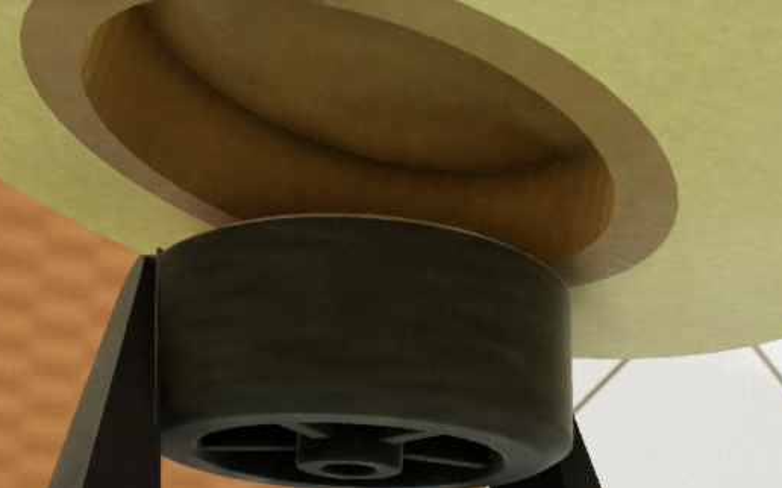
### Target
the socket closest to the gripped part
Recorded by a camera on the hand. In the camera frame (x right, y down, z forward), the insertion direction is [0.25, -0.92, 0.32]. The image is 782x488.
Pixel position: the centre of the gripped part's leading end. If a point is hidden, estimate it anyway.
(359, 277)
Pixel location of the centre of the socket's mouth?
(345, 159)
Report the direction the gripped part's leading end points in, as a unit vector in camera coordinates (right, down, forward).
[0.04, -0.94, 0.33]
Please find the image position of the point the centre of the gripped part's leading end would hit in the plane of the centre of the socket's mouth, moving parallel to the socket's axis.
(368, 244)
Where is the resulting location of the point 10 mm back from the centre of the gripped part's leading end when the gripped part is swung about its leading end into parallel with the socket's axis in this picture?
(332, 372)
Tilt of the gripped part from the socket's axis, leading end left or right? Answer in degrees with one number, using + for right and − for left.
-12
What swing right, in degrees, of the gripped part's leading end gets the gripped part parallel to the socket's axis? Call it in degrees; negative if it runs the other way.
12
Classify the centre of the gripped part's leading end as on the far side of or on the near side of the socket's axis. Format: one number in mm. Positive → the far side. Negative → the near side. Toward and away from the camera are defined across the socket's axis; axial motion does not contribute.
17.7
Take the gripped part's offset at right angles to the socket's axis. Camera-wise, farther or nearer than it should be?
Farther
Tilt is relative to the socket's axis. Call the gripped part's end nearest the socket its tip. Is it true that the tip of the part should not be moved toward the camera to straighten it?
No
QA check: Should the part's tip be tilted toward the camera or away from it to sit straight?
The tip should be tilted 2° toward the camera.
